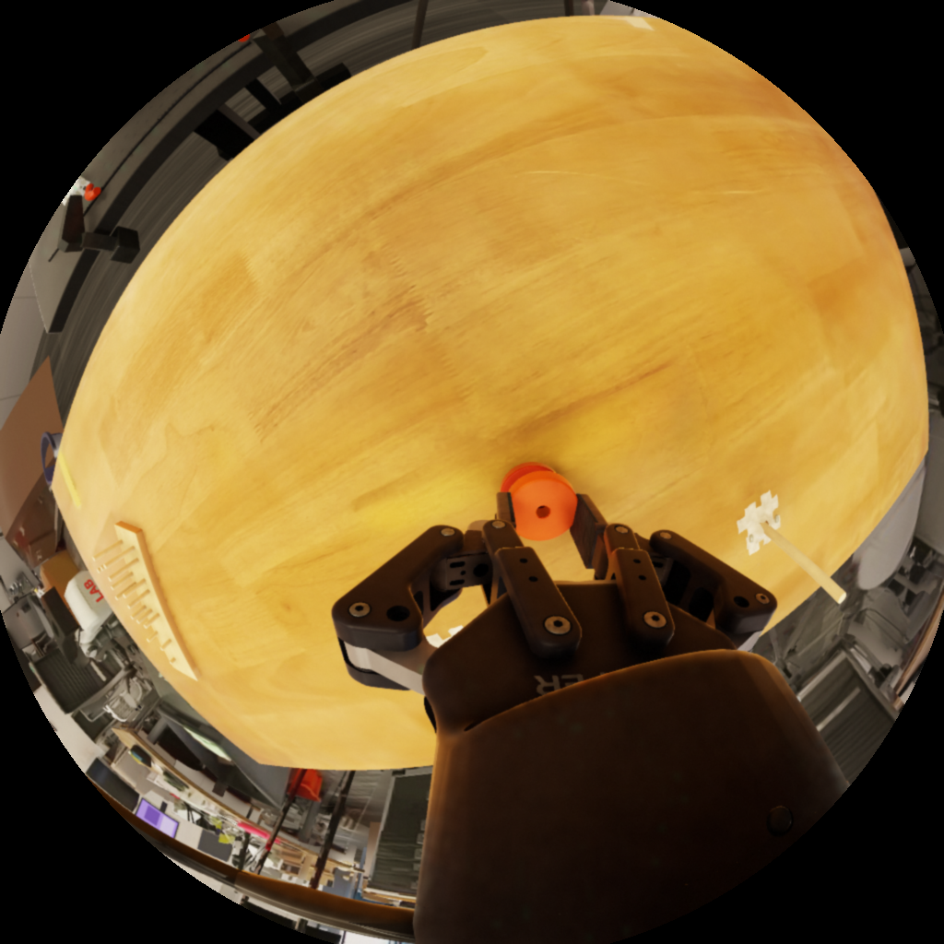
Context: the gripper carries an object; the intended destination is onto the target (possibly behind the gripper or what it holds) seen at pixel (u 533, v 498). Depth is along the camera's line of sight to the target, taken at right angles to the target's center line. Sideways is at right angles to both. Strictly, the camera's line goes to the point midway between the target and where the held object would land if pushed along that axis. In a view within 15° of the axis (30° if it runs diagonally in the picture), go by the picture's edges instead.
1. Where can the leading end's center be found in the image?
[540, 502]

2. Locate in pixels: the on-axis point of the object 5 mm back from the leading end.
[541, 507]

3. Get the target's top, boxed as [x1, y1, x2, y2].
[499, 465, 565, 528]

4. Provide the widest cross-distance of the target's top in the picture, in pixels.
66

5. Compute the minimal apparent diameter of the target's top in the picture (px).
62

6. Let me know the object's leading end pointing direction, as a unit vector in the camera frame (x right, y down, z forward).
[0.05, -0.42, 0.91]

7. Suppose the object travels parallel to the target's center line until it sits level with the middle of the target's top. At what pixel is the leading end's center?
[537, 495]

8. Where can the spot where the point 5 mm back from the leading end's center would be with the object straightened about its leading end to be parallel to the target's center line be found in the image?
[541, 505]

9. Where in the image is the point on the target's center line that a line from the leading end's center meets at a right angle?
[535, 505]

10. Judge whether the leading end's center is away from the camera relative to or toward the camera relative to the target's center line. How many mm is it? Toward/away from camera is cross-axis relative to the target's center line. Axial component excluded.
0.6 mm toward

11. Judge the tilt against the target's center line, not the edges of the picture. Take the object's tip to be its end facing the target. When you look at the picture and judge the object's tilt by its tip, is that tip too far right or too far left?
The tip is too far right.

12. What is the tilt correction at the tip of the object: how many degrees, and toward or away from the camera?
8° away from the camera

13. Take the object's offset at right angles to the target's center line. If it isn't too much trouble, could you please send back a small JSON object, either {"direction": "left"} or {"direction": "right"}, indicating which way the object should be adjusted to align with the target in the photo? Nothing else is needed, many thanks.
{"direction": "left"}

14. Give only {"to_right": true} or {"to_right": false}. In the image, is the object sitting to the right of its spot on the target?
{"to_right": true}
